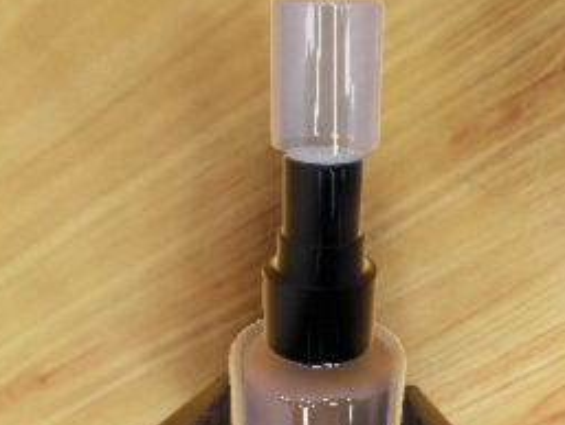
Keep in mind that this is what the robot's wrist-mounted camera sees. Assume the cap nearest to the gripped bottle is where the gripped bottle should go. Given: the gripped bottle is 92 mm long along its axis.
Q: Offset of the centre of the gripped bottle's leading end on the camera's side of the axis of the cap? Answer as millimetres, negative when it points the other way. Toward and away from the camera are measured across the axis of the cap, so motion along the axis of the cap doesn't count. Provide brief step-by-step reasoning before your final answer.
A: Leading end at [323, 154], cap at [325, 144]
Gap along the axis ≈ 1.4 mm
Pushed straight in, it lands at [323, 146]
Its miss has a component of 2.2 px towards the camera
Scale that way ≈ 1.08 px/mm
Offset = 2.2 / 1.08 = 2.0 mm
So: 2.0
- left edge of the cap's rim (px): [276, 143]
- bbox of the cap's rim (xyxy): [276, 135, 373, 154]
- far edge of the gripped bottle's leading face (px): [324, 145]
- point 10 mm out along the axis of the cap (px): [324, 198]
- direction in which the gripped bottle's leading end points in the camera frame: [0.04, -0.90, -0.44]
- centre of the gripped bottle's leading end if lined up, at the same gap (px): [325, 152]
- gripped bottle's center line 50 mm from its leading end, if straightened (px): [319, 391]
